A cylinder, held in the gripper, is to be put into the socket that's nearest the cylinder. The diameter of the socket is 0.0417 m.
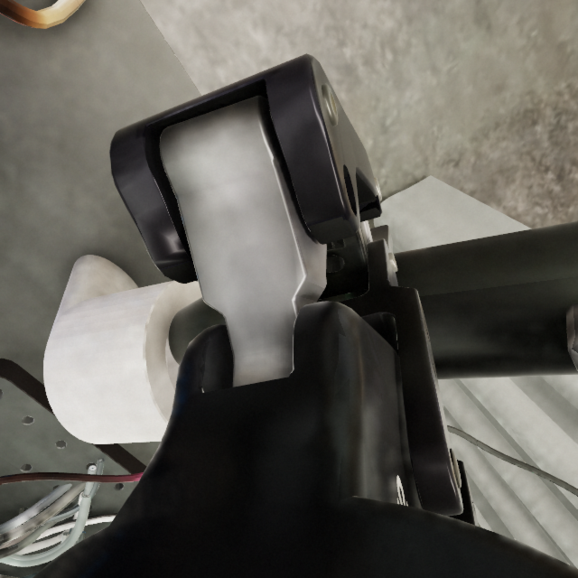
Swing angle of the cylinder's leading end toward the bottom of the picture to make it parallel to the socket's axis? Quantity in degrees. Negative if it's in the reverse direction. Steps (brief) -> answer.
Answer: Leading end at [188, 338]
50 mm back along its center line: [298, 327]
If it were straight, that would be at [304, 321]
The difference has a component of 5.0 px toward the bottom of the picture
At about 2.87 px/mm, that's 5.0 / 2.87 = 1.7 mm
Its back end leans asin(1.7 / 50) = 2° that way, so its leading end points toward the top of the picture
Final answer: 2
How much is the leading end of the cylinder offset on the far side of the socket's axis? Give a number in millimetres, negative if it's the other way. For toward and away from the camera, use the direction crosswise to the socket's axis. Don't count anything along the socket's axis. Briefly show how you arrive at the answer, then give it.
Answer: Leading end at [188, 338], socket at [198, 356]
Gap along the axis ≈ 1.5 mm
Pushed straight in, it lands at [185, 339]
Its miss has a component of 11.1 px nearer to the camera
Scale that way ≈ 1.49 px/mm
Offset = 11.1 / 1.49 = 7.4 mm
Final answer: -7.4
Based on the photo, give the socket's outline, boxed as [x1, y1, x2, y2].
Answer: [165, 306, 226, 408]
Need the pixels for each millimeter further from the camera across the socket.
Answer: 1.4
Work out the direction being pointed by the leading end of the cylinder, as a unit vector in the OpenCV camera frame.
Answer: [-0.86, 0.13, 0.50]
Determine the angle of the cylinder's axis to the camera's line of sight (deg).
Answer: 48
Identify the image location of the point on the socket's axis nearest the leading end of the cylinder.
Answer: [201, 356]
